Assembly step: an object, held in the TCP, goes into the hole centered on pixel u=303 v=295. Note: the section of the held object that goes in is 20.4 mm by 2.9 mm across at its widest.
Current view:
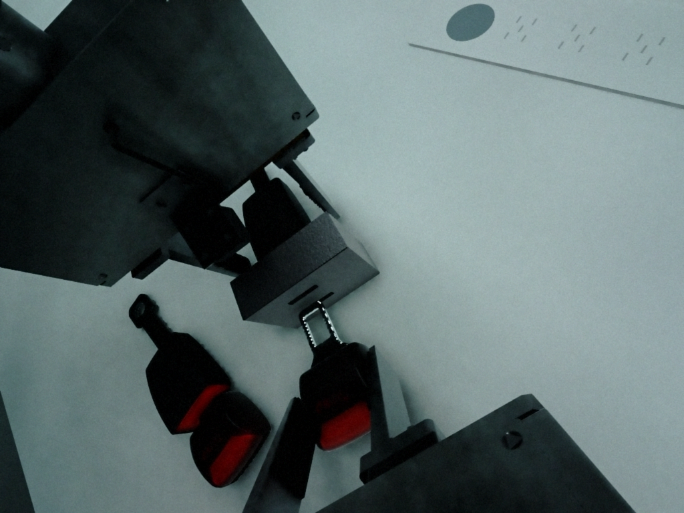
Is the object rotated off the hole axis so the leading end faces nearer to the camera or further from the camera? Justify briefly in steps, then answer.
If it were straight, the object would be seen about 69° from end-on
It's seen about 63° from end-on
Its back end leans 69 - 63 = 6° nearer to the camera, so its leading end points further from the camera
=> further
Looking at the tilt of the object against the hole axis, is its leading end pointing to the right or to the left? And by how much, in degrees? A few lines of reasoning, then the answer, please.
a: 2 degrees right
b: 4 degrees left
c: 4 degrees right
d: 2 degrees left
Leading end at [309, 306]
50 mm back along its center line: [337, 372]
If it were straight, that would be at [340, 372]
The difference has a component of 2.6 px to the left
At about 1.61 px/mm, that's 2.6 / 1.61 = 1.6 mm
Its back end leans asin(1.6 / 50) = 2° that way, so its leading end points to the right
=> a
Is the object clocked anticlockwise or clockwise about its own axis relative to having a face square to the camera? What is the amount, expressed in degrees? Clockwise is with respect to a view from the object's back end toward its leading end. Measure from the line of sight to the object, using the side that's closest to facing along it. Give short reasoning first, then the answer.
Across its leading end, its midline runs from [298, 313] to [319, 299]
Square to the camera, that would run from [297, 311] to [320, 301]
So it's rolled about 23° anticlockwise
=> anticlockwise, 23 degrees
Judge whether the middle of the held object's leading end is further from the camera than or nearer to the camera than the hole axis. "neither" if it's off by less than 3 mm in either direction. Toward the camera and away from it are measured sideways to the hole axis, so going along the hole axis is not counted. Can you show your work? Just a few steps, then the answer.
Leading end at [309, 306], hole at [303, 295]
Gap along the axis ≈ 3.0 mm
Pushed straight in, it lands at [307, 303]
Its miss has a component of 8.9 px further from the camera
Scale that way ≈ 0.57 px/mm
Offset = 8.9 / 0.57 = 15.6 mm
=> further
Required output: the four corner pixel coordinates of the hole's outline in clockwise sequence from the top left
[287, 303], [314, 284], [319, 286], [291, 305]
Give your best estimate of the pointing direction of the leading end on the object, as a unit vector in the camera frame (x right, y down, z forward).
[-0.40, -0.74, 0.53]
